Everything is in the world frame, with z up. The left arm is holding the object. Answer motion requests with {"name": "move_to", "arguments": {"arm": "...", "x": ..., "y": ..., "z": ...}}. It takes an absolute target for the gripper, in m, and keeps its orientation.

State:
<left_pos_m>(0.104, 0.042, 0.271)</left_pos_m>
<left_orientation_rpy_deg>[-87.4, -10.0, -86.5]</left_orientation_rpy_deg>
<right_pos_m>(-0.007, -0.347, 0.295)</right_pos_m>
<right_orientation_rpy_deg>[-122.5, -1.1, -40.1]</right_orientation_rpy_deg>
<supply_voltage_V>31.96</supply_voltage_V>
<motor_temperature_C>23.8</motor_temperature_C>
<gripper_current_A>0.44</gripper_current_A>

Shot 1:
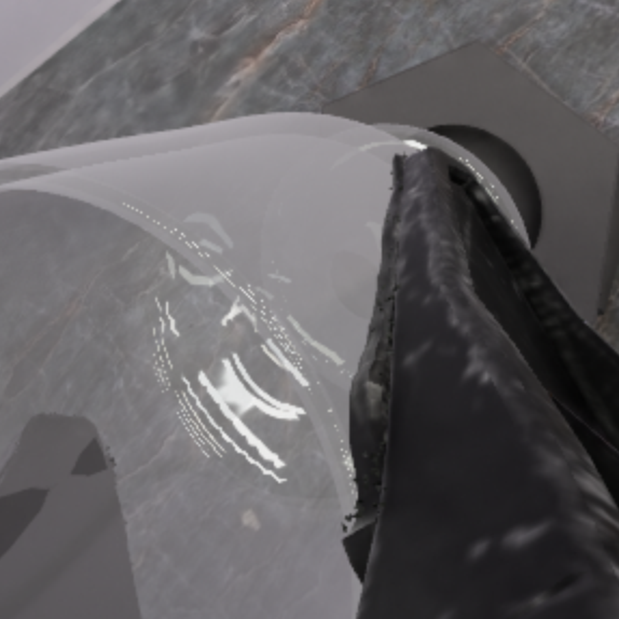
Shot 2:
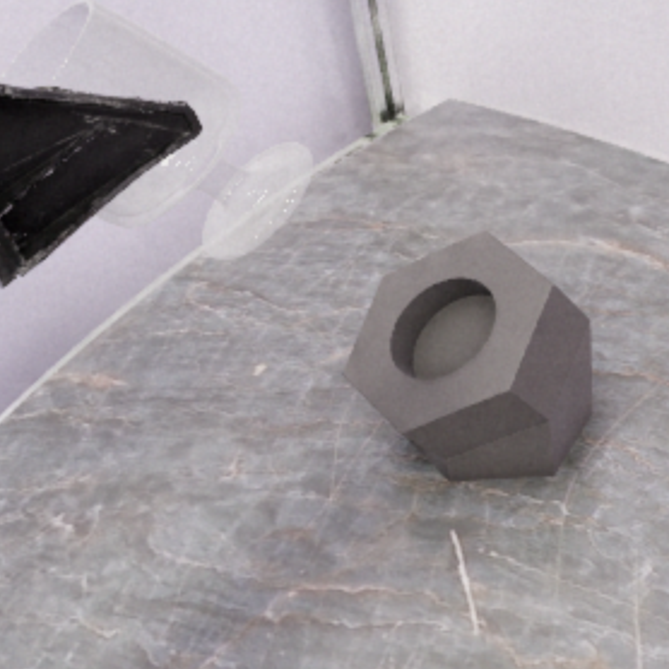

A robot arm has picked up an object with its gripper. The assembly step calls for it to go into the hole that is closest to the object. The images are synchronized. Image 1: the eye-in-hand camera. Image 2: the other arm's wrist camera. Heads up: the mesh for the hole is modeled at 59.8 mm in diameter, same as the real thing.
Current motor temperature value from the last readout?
23.8 C
